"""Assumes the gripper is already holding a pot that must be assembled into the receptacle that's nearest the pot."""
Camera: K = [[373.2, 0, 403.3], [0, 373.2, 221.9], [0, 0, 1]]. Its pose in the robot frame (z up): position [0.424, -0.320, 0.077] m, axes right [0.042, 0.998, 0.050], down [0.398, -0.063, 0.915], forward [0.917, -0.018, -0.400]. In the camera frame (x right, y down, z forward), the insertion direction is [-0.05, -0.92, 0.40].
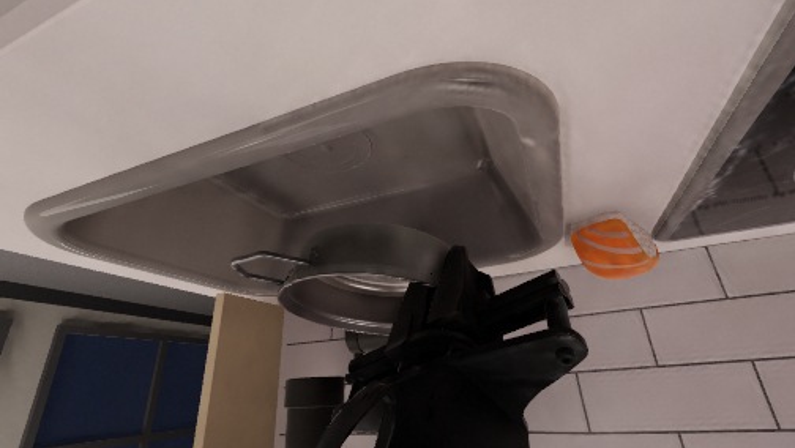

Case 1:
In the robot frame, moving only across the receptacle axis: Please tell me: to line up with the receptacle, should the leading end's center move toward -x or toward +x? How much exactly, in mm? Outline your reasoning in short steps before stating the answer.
Move to the right ≈ -30.5 mm, along [0.16, 0.99, 0.00]
Move further from the camera ≈ -1.3 mm, along [0.99, -0.16, 0.00]
x: -30.5 × 0.16 + -1.3 × 0.99 = -6.2 mm
So: 6.2 mm -x
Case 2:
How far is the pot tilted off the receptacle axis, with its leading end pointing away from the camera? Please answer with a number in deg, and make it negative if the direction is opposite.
+6
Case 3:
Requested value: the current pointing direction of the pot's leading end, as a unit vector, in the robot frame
[0.12, 0.12, -0.99]
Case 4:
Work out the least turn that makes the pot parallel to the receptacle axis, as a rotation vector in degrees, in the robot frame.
[-7, 7, 0]
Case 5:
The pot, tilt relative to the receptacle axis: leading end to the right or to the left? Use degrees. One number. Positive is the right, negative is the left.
+8
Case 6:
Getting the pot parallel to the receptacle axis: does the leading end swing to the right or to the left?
Left
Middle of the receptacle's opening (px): (326, 246)
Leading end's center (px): (382, 258)
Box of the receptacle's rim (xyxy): [18, 80, 548, 299]
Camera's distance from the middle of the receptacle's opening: 21.0 cm
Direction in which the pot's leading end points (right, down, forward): [0.07, -0.86, 0.50]
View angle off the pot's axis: 66 deg
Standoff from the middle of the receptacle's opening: 6.6 mm
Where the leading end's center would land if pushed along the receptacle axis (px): (382, 247)
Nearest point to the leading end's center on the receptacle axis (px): (326, 258)
